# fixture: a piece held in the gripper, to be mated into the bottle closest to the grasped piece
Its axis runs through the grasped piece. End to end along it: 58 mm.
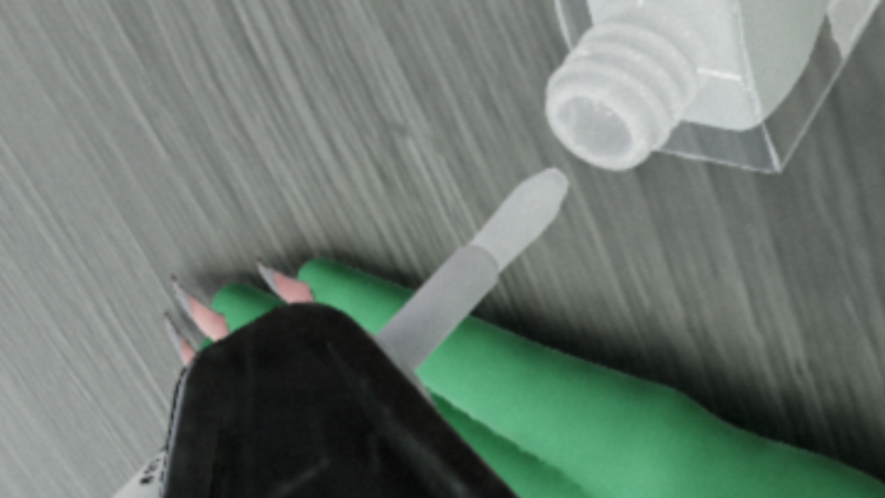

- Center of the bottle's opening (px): (593, 129)
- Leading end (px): (558, 178)
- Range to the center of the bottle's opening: 15.6 cm
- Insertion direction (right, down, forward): [0.53, -0.63, 0.56]
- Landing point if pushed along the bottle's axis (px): (593, 130)
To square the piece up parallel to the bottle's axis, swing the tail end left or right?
Right
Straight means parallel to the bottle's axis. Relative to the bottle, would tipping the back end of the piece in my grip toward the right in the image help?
Yes
